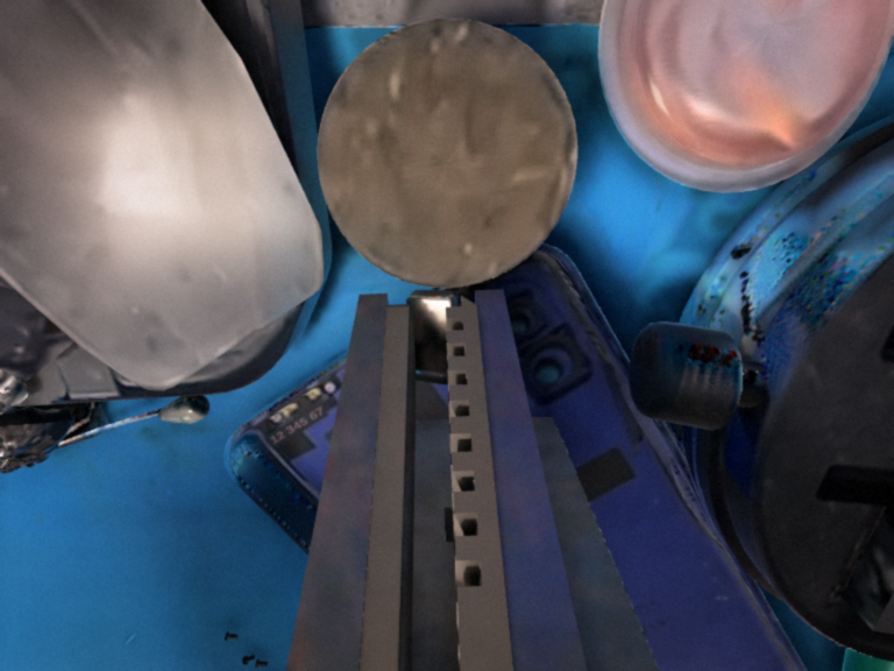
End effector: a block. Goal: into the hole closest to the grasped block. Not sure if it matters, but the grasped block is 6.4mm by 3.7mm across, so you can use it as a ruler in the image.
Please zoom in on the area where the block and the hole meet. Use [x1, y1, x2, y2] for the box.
[240, 250, 600, 610]
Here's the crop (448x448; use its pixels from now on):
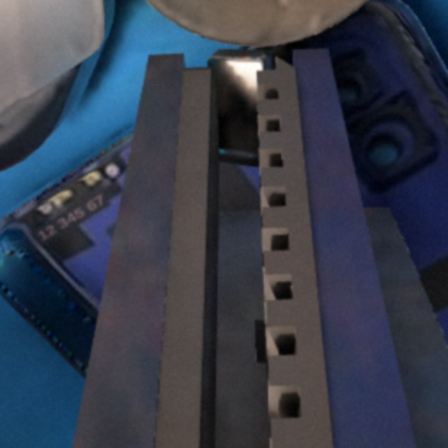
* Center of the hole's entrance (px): [296, 339]
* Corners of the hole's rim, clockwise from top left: [255, 319], [334, 317], [342, 361], [255, 363]
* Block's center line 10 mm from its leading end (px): [240, 76]
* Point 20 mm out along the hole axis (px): [296, 198]
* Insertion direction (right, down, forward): [0.02, 0.94, 0.35]
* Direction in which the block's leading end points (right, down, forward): [0.02, 0.94, 0.34]
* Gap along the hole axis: 24.3 mm
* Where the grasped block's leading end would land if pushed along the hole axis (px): [249, 332]
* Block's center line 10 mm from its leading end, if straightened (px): [240, 76]
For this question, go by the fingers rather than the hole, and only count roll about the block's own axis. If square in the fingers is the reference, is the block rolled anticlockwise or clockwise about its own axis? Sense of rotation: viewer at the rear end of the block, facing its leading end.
Clockwise
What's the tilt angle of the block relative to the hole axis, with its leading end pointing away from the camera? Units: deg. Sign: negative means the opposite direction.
0
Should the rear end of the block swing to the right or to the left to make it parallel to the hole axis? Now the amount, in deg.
0°
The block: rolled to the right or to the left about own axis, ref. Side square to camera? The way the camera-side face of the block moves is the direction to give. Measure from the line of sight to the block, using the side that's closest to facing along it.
Left
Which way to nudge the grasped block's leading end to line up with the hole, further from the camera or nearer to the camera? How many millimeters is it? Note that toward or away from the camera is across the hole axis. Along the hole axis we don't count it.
Nearer, 1.4 mm
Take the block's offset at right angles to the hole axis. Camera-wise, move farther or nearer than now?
Nearer
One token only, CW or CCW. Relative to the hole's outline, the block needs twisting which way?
CCW
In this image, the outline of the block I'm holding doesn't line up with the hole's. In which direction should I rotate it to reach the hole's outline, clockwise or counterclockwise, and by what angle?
Counterclockwise, 13°.
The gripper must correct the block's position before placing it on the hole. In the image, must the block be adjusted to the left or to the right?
To the right
